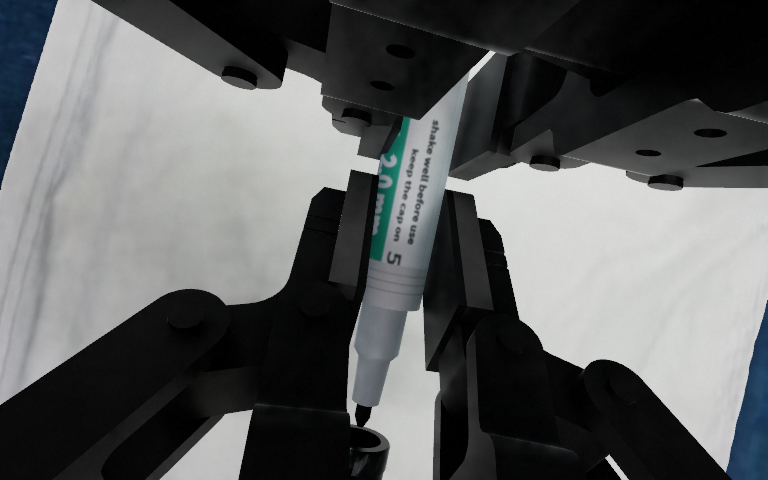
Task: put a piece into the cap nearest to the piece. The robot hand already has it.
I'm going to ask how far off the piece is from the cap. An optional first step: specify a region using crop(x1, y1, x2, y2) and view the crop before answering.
crop(280, 310, 430, 460)
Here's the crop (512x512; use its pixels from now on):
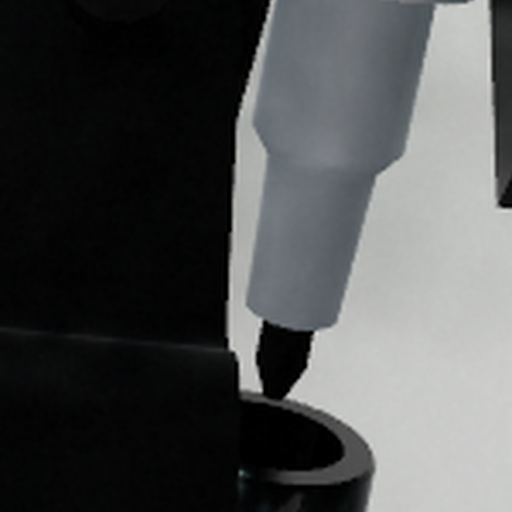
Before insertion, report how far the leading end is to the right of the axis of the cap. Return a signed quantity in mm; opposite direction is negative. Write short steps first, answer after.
Leading end at [273, 396], cap at [264, 433]
Gap along the axis ≈ 2.1 mm
Pushed straight in, it lands at [267, 425]
Its miss has a component of 1.5 px to the right
Scale that way ≈ 14.04 px/mm
Offset = 1.5 / 14.04 = 0.1 mm
Answer: 0.1
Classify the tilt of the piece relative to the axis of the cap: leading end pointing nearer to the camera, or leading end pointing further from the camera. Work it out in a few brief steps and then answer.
If it were straight, the piece would be seen about 70° from end-on
It's seen about 65° from end-on
Its rear end leans 70 - 65 = 5° nearer to the camera, so its leading end points further from the camera
Answer: Further
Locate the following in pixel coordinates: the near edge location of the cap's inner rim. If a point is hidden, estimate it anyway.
[257, 466]
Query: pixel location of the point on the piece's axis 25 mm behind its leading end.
[343, 61]
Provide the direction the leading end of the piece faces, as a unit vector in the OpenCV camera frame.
[-0.20, 0.98, 0.07]
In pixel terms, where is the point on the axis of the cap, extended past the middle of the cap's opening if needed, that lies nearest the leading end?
[270, 404]
